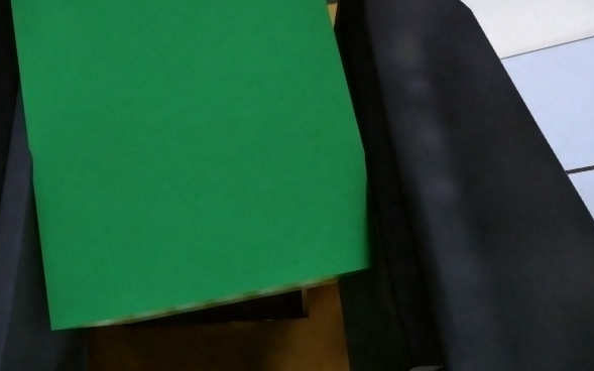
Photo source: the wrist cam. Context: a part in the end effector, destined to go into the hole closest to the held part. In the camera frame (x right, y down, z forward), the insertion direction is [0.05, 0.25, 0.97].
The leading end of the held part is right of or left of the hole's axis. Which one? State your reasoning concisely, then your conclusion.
Leading end at (204, 159), hole at (201, 186)
Gap along the axis ≈ 18.8 mm
Pushed straight in, it lands at (213, 186)
Its miss has a component of 11.4 px right
Scale that way ≈ 6.23 px/mm
Offset = 11.4 / 6.23 = 1.8 mm
Final answer: right
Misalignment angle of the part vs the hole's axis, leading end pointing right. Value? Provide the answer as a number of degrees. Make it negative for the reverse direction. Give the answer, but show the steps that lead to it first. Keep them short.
Leading end at (204, 159)
30 mm back along its center line: (185, 88)
If it were straight, that would be at (180, 86)
The difference has a component of 5.4 px right
At about 10.93 px/mm, that's 5.4 / 10.93 = 0.5 mm
Its back end leans asin(0.5 / 30) = 1° that way, so its leading end points left
Final answer: -1
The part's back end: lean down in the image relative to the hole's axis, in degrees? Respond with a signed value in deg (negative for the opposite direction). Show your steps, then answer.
Leading end at (204, 159)
30 mm back along its center line: (185, 88)
If it were straight, that would be at (180, 86)
The difference has a component of 1.8 px down in the image
At about 10.41 px/mm, that's 1.8 / 10.41 = 0.2 mm
Its back end leans asin(0.2 / 30) = 0° that way
Final answer: 0
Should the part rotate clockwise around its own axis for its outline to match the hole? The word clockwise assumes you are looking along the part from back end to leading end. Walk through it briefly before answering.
Across its leading end, its midline runs from (108, 178) to (300, 141)
Matched to the hole, that would run from (107, 165) to (302, 154)
So it's rolled about 8° counterclockwise
Final answer: yes
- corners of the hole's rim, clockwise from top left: (105, 68), (286, 56), (308, 318), (108, 329)
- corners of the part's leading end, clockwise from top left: (88, 48), (270, 13), (332, 283), (130, 323)
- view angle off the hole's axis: 12°
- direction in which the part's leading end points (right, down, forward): [0.04, 0.25, 0.97]
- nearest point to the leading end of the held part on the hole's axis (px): (190, 160)
